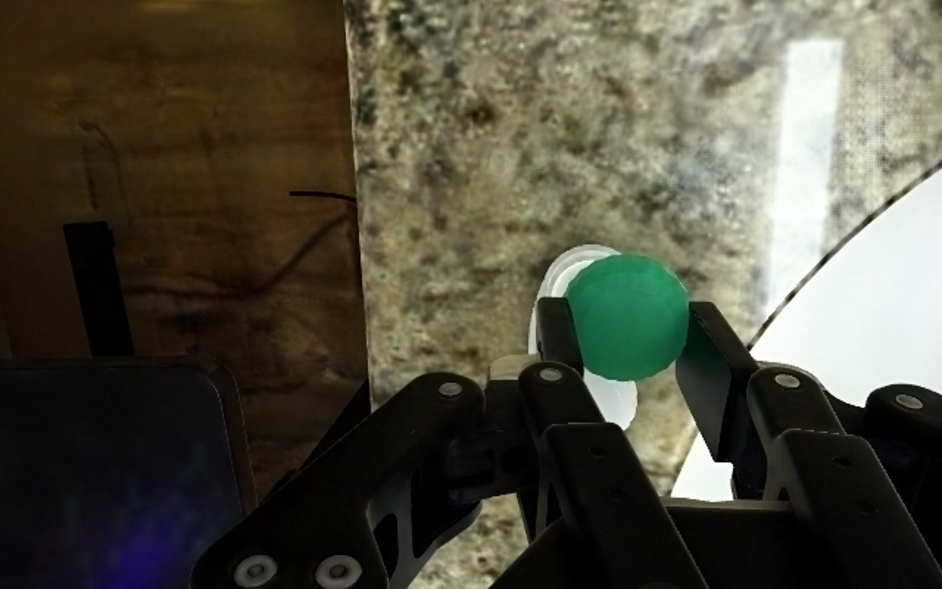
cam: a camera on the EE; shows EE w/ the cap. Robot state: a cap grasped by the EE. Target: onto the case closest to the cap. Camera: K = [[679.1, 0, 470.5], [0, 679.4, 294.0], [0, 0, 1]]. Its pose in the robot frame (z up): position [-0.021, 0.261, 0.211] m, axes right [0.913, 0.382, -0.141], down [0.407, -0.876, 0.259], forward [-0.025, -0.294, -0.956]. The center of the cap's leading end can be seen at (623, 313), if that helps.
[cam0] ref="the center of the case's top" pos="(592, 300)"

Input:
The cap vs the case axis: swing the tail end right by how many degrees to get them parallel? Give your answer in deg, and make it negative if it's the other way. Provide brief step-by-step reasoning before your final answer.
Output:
Leading end at (623, 313)
10 mm back along its center line: (627, 330)
If it were straight, that would be at (626, 325)
The difference has a component of 0.6 px right
At about 4.33 px/mm, that's 0.6 / 4.33 = 0.1 mm
Its tail end leans asin(0.1 / 10) = 1° that way, so its leading end points left
Answer: -1
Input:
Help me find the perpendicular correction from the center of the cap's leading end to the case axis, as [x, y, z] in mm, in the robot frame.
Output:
[-4.2, -7.1, 0.0]
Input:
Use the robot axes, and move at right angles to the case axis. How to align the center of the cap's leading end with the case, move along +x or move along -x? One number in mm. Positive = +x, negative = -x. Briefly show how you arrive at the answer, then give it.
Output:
Move right ≈ -7.5 mm, along [0.82, 0.58, 0.00]
Move farther from the camera ≈ 3.3 mm, along [0.58, -0.82, 0.00]
x: -7.5 × 0.82 + 3.3 × 0.58 = -4.2 mm
Answer: -4.2
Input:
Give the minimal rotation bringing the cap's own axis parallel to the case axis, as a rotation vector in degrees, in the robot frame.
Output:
[-5, -4, 0]
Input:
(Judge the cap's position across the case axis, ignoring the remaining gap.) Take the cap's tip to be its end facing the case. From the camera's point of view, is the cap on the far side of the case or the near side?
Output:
The near side
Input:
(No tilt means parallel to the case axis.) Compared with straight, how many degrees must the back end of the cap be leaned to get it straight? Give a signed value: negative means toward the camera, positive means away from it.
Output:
-6°
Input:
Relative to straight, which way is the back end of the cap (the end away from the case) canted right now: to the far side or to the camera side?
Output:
Far side
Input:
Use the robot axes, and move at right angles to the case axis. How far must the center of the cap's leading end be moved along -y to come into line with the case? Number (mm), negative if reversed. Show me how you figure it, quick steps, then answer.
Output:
Move right ≈ -7.5 mm, along [0.82, 0.58, 0.00]
Move farther from the camera ≈ 3.3 mm, along [0.58, -0.82, 0.00]
y: -7.5 × 0.58 + 3.3 × -0.82 = -7.1 mm
Answer: 7.1
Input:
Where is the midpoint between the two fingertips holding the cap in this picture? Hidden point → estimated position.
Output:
(621, 332)
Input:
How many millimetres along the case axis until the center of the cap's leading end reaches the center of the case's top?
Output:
29.5 mm
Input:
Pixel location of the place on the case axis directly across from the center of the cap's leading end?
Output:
(595, 331)
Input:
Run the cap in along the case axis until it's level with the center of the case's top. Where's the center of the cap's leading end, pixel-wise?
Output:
(615, 284)
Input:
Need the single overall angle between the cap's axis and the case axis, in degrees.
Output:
7
